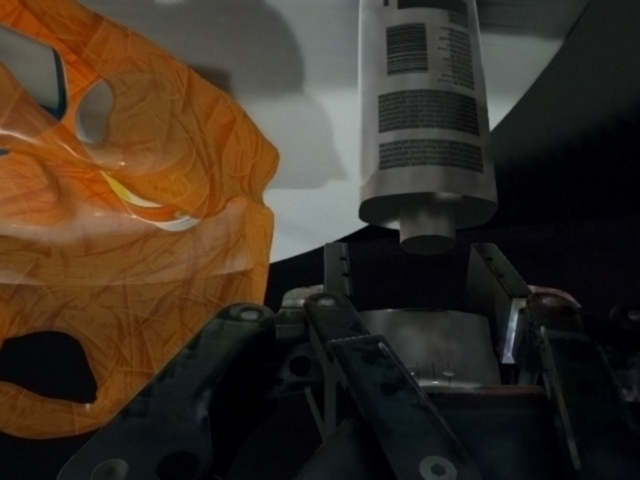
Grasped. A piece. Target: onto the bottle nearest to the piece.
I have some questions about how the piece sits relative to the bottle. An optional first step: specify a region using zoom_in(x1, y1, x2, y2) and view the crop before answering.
zoom_in(290, 190, 500, 400)
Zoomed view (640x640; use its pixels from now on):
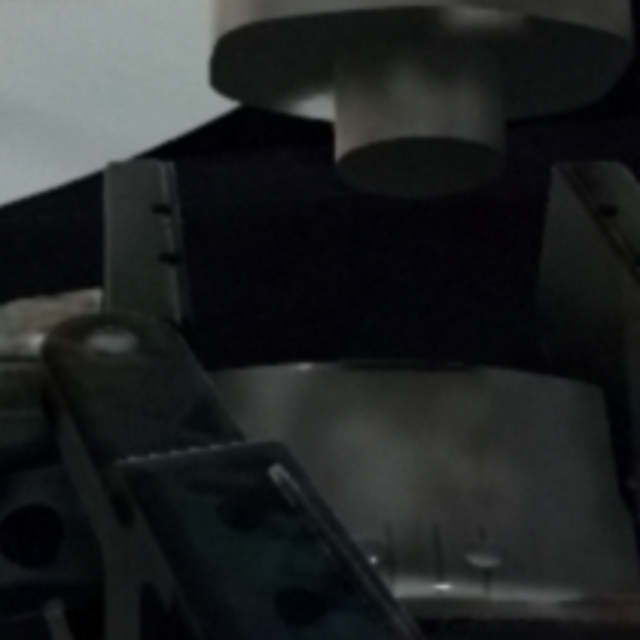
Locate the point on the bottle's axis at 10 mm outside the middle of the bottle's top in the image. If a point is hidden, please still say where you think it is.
(425, 256)
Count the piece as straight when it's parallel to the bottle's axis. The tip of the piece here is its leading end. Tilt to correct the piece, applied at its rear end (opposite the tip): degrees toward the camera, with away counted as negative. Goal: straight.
-7.2°
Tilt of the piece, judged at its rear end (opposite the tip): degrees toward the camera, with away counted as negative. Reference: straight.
7.2°
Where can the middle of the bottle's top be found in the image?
(420, 168)
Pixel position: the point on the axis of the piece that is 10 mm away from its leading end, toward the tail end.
(381, 511)
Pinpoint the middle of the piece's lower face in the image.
(374, 415)
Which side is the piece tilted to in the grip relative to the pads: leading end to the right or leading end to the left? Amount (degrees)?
1.2 degrees right
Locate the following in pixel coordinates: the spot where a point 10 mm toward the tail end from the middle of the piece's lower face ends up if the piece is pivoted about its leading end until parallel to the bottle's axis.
(378, 514)
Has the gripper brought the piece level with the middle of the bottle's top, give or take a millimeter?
No
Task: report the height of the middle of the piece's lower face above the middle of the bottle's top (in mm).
27
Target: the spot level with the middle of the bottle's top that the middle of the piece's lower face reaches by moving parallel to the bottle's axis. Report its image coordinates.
(365, 169)
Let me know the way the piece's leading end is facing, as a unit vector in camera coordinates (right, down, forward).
[0.02, -0.87, 0.49]
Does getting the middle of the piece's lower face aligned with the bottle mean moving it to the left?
No
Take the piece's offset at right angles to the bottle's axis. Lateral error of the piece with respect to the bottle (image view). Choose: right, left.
Left
